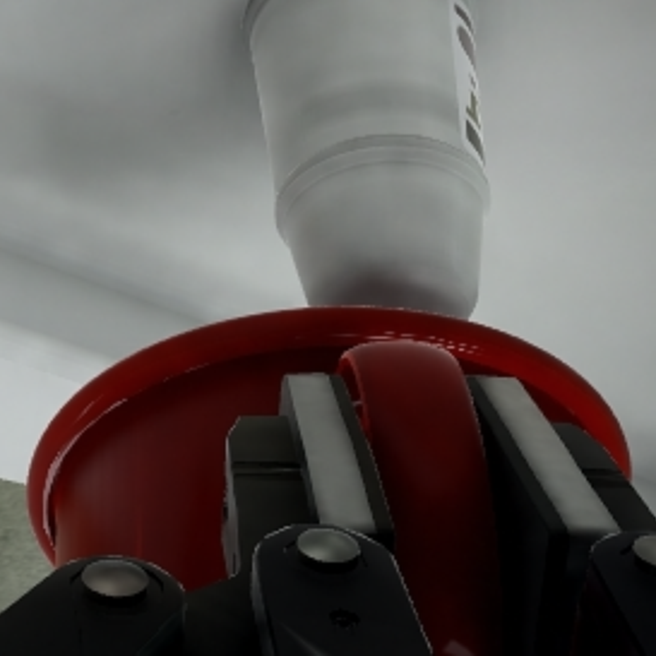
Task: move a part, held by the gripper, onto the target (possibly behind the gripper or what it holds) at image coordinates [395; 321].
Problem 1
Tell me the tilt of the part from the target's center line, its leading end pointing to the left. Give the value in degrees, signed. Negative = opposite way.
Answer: 2
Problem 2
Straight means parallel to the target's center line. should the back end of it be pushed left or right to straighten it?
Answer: left
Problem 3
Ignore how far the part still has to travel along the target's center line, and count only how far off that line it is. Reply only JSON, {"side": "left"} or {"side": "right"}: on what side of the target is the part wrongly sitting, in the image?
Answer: {"side": "left"}
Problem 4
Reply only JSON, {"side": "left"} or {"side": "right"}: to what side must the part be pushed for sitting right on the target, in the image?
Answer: {"side": "right"}
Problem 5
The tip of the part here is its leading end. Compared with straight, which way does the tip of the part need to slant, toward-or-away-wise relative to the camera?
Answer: Toward the camera
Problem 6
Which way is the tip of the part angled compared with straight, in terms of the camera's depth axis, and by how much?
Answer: Away from the camera, 7°
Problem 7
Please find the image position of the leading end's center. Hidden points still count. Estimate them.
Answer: (318,488)
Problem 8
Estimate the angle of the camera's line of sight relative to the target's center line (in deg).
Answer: 57°
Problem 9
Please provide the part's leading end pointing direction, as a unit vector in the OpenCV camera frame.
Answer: [0.04, -0.71, 0.70]
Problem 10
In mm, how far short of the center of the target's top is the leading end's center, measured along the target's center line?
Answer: 30 mm
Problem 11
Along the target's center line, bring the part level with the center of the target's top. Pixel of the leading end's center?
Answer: (306,326)
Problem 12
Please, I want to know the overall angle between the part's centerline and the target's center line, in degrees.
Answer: 7°
